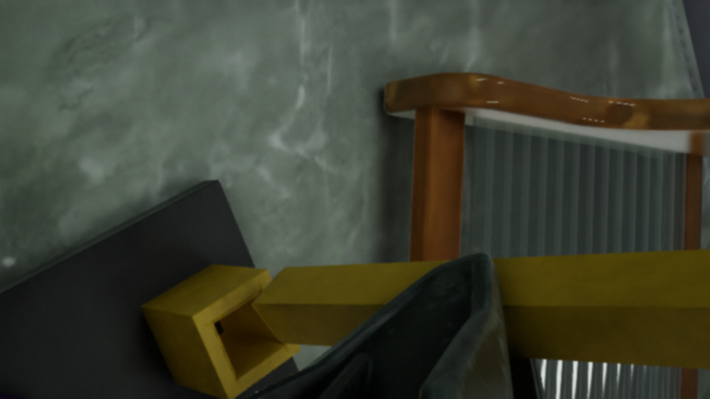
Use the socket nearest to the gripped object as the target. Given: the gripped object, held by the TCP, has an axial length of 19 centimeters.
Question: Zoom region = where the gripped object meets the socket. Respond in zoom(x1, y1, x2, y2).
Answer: zoom(180, 149, 430, 399)
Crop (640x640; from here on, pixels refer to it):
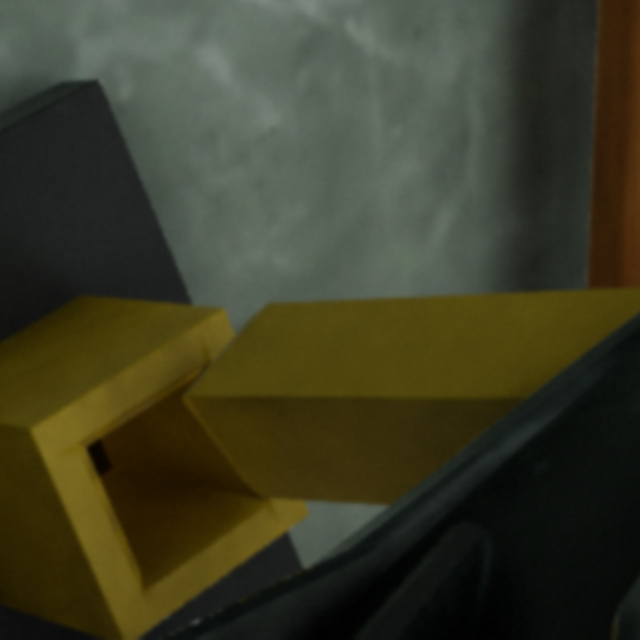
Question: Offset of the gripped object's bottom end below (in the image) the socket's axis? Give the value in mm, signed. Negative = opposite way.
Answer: -8.7
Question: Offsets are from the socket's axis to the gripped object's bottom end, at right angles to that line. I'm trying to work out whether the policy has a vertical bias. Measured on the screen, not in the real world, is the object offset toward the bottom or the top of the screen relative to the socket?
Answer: Top
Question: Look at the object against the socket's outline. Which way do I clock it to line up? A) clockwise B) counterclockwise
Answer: A
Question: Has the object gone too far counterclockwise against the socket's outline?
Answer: Yes
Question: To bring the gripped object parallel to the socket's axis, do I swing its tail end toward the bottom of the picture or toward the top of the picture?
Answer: down
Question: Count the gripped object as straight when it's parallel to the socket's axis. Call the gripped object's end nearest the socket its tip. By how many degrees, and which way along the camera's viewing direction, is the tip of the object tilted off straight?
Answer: 3° toward the camera
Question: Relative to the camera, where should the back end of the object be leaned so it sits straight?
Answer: Toward the camera
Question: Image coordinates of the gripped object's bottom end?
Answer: [248, 399]
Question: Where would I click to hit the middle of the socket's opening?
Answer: [176, 474]
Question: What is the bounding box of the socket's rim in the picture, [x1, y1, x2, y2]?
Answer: [82, 364, 265, 586]
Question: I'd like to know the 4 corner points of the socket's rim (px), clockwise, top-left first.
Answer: [82, 445], [208, 364], [265, 501], [144, 586]
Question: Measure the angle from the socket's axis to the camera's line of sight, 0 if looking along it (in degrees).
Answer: 33°
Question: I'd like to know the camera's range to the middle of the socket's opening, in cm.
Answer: 23.4 cm
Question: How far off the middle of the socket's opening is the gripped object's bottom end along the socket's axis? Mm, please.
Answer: 12.2 mm
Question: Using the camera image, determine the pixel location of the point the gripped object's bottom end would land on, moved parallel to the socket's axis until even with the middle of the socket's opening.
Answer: [183, 390]
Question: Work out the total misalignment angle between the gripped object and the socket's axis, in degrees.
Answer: 6°
